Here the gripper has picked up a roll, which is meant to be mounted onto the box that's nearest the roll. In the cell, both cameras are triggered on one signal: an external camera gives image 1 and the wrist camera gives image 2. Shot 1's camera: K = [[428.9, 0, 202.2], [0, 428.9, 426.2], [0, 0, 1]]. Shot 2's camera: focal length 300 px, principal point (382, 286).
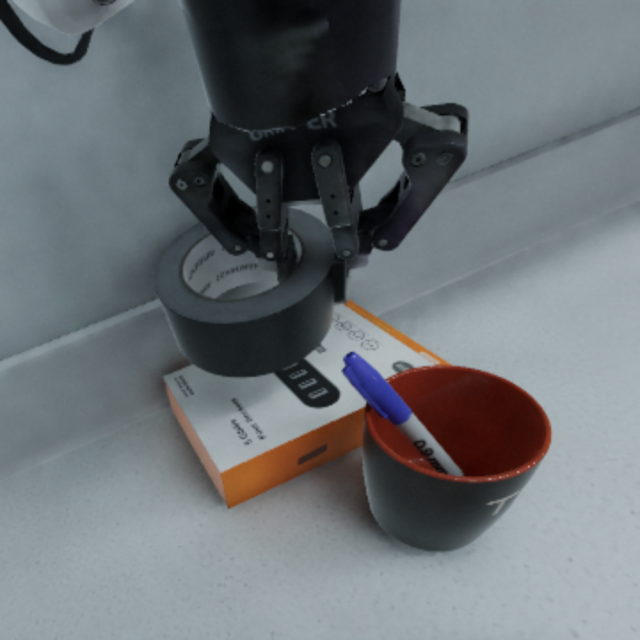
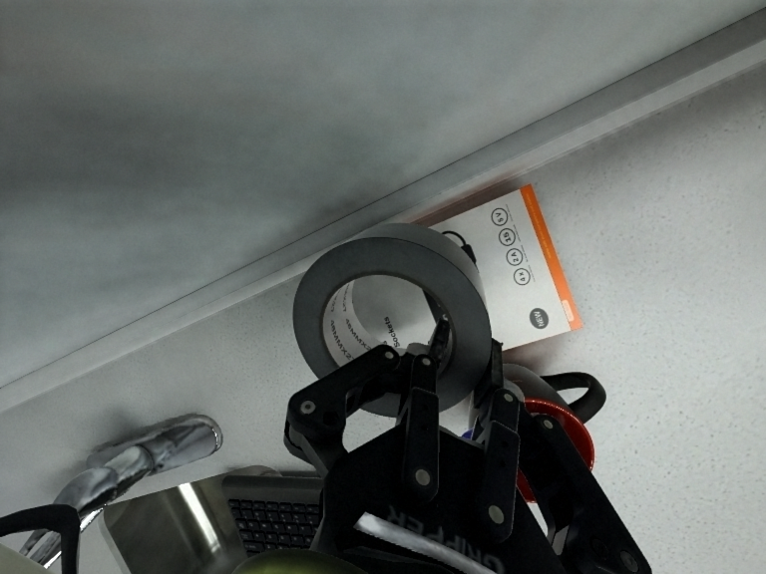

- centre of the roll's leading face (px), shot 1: (251, 316)
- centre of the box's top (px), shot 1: (295, 371)
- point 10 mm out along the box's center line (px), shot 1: (295, 361)
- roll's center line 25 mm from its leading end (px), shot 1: (246, 289)
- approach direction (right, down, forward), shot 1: [0.19, 0.69, 0.70]
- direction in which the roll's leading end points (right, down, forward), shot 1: [0.23, 0.54, 0.81]
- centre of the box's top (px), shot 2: (443, 297)
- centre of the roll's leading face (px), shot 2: (401, 303)
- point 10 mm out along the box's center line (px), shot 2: (443, 299)
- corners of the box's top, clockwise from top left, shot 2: (322, 270), (531, 182), (583, 327), (372, 389)
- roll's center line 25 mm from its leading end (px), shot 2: (393, 318)
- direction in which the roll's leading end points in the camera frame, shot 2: [0.25, -0.35, 0.91]
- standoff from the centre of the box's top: 0.0537 m
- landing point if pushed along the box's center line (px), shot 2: (410, 290)
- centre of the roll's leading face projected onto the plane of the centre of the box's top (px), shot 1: (258, 373)
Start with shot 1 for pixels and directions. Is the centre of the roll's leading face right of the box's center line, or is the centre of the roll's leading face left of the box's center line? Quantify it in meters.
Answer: 0.0299 m left
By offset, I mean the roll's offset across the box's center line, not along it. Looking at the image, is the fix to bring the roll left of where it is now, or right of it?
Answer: The fix is to bring it right.
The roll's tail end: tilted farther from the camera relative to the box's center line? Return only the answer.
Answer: no
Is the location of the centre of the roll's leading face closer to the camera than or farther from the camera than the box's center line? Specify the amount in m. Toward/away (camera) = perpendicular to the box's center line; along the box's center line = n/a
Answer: 0.0031 m farther
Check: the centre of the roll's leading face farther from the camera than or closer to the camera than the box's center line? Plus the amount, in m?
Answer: 0.0031 m farther
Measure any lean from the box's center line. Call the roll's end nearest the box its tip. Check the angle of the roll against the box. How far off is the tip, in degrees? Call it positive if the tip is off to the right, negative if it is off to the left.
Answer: +1.6°
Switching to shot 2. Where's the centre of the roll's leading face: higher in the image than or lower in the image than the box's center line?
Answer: higher
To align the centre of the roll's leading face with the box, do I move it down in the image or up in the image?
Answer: down
